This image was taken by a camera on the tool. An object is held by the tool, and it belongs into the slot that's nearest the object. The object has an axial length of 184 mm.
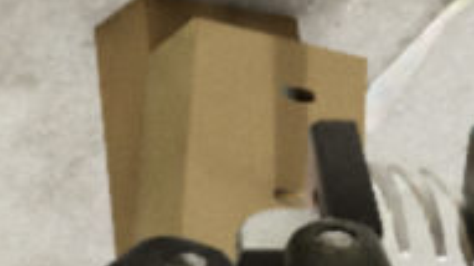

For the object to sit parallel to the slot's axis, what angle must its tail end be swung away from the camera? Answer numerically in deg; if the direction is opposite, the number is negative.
24
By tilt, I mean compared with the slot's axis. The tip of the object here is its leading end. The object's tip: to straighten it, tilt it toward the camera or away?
Toward, by 24°.
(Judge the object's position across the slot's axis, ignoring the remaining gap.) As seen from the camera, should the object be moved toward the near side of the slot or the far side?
far
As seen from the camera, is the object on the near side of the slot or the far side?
near
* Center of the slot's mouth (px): (291, 197)
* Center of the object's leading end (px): (291, 203)
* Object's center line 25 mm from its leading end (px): (300, 200)
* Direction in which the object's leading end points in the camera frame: [-0.02, 0.01, 1.00]
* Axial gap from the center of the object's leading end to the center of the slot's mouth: 1 mm
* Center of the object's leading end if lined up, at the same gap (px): (293, 197)
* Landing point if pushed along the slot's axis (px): (289, 204)
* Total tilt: 24 deg
